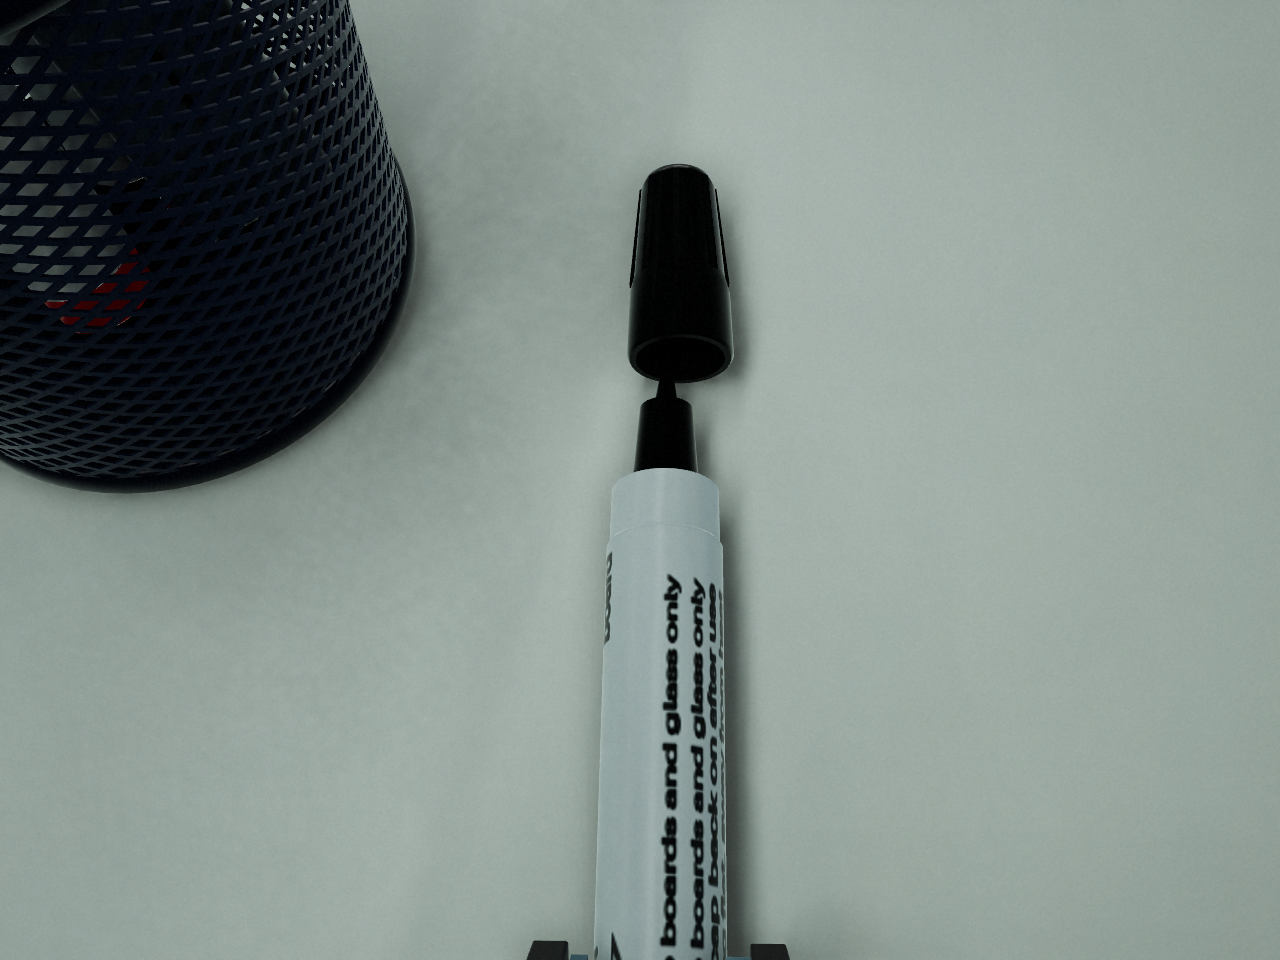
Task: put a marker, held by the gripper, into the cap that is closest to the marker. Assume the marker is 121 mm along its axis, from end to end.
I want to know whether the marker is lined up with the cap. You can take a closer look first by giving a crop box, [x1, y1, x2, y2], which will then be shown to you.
[520, 260, 790, 530]
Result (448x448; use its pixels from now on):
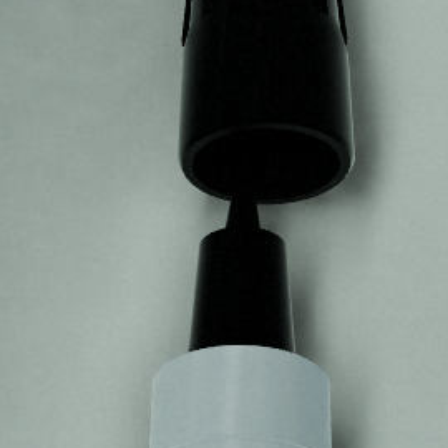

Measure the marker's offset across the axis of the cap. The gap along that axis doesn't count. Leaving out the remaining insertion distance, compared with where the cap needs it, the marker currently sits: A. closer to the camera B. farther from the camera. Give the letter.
B

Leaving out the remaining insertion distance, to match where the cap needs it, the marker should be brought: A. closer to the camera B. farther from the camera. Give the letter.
A

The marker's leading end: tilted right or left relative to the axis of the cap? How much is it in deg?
right, 1°

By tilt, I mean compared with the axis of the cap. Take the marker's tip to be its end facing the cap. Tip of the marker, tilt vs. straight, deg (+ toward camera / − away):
-4°

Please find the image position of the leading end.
(243, 192)

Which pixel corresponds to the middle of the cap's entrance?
(266, 165)

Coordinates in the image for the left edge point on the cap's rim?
(191, 166)

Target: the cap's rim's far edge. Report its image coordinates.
(266, 200)

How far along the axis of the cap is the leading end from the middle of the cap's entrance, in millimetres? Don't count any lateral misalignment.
1.5 mm

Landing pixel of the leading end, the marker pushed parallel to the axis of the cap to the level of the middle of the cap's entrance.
(243, 177)

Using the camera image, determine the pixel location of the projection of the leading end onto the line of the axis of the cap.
(266, 179)
